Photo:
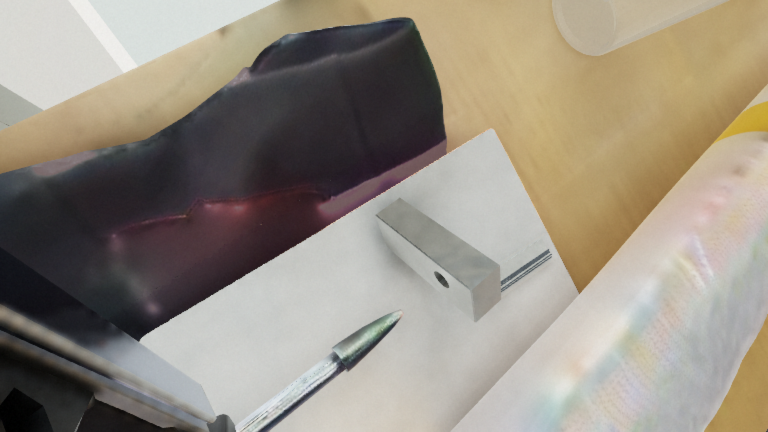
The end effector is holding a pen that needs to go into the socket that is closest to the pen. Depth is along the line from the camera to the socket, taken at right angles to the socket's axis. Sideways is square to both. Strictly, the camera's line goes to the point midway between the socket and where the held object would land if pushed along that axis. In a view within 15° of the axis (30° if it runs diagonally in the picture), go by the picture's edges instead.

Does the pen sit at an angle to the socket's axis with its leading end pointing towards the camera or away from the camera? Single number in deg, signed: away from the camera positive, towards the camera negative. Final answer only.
8
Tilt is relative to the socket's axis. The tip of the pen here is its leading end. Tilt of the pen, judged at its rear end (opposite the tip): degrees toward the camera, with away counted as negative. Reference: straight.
8°
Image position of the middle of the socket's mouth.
(441, 279)
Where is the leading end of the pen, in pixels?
(402, 311)
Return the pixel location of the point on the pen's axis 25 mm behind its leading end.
(349, 353)
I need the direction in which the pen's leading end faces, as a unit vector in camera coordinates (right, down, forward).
[0.77, -0.48, 0.42]
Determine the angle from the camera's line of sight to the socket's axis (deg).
71
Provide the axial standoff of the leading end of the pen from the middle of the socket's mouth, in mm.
19
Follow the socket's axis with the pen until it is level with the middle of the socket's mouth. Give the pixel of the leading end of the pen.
(438, 280)
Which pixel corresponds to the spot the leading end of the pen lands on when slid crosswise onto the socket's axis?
(403, 311)
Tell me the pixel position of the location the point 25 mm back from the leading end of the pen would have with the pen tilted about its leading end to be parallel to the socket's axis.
(349, 355)
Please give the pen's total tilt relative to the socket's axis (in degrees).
8
